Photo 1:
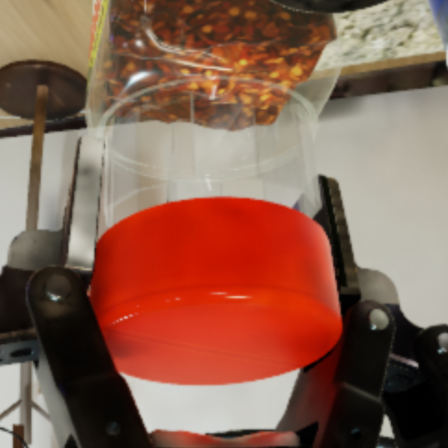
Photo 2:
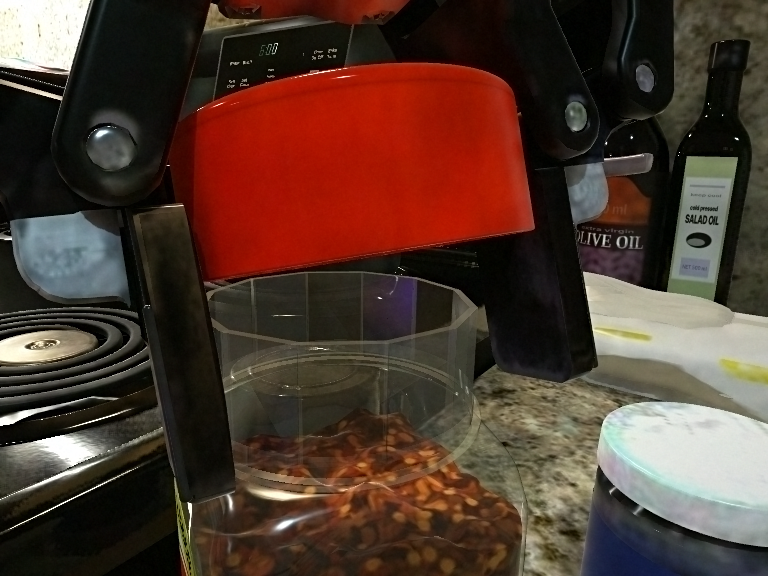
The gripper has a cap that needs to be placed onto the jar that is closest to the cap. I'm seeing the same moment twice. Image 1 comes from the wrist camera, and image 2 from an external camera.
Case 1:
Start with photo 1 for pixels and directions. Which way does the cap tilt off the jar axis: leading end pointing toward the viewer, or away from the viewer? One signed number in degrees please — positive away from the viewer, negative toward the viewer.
15

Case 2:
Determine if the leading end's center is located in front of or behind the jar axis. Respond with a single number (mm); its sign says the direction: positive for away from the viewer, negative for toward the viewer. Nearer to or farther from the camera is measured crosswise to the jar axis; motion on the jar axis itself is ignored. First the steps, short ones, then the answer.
Photo 1: leading end at (211, 264), jar at (211, 218)
Photo 2: leading end at (363, 257), jar at (337, 299)
Let g be the gap along the axis, d the offset away from photo 1's camera, and s the offset to the right in photo 1
s ≈ -0.7 mm
In photo 1 it looks 11.0 mm out along the axis: 0.95 g + 0.32 d = 11.0
In photo 2 it looks 4.4 mm across the axis (right is positive): 0.64 d + 0.77 s = 4.4
Solving: g = 9.0 mm, d = 7.7 mm
Final answer: 7.7

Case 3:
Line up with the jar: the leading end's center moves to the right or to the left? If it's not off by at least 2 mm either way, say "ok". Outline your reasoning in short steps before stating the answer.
Leading end at (211, 264), jar at (211, 218)
Gap along the axis ≈ 9.0 mm
Pushed straight on, it lands at (209, 228)
Its miss has a component of 2.9 px to the left
Scale that way ≈ 4.24 px/mm
Offset = 2.9 / 4.24 = 0.7 mm
Final answer: ok
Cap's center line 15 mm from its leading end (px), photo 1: (213, 322)
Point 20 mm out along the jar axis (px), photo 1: (216, 303)
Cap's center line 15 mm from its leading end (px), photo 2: (349, 168)
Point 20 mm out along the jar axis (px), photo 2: (337, 188)
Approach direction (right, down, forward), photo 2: [-0.02, 0.97, 0.24]
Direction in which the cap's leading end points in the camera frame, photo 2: [0.16, 0.99, 0.05]
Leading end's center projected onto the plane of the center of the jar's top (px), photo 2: (363, 308)
